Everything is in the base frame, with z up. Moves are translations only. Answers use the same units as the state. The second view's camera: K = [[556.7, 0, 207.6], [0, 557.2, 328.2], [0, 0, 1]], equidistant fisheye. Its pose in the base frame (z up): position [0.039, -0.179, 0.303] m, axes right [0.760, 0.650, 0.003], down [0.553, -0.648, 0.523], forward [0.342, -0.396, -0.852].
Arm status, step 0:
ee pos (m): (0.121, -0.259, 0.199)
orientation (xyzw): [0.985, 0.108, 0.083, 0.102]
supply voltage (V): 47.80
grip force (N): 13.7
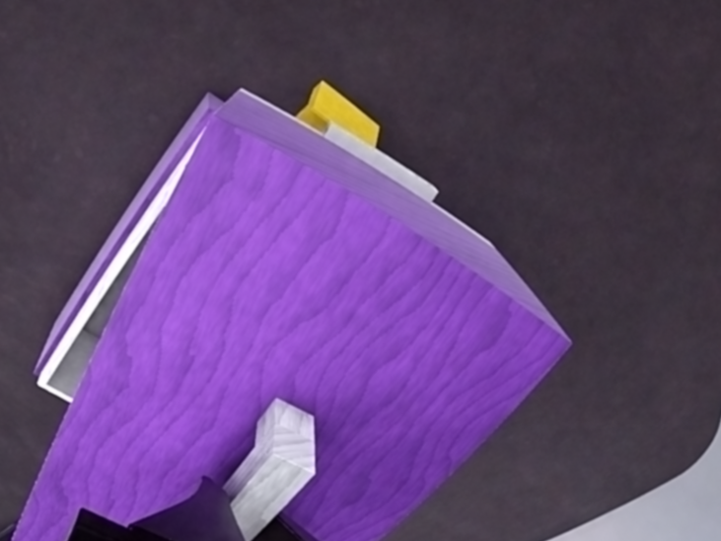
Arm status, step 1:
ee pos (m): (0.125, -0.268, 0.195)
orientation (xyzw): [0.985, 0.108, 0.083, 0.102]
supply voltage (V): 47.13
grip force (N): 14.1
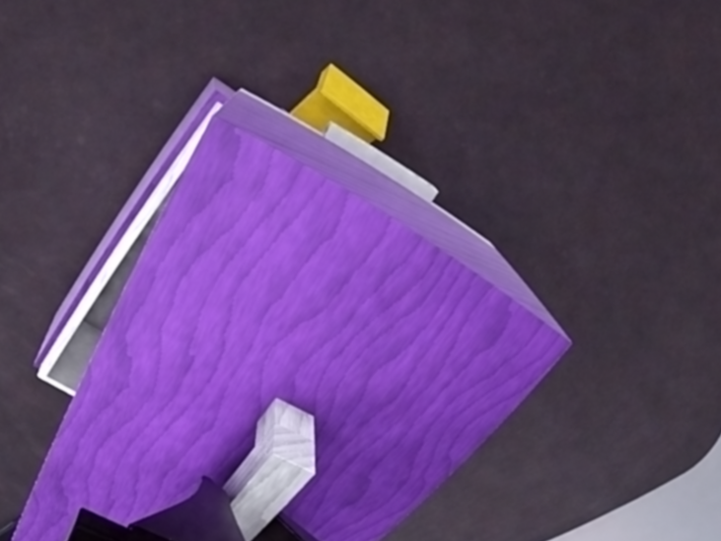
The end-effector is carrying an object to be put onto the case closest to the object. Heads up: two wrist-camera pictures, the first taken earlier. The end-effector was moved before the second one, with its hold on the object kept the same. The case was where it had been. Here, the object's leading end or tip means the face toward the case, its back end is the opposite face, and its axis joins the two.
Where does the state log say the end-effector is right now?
(0.125, -0.268, 0.195)

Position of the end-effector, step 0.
(0.121, -0.259, 0.199)

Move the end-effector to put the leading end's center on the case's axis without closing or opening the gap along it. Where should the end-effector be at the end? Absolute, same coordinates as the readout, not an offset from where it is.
(0.113, -0.288, 0.195)

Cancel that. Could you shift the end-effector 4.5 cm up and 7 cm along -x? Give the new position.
(0.055, -0.268, 0.240)
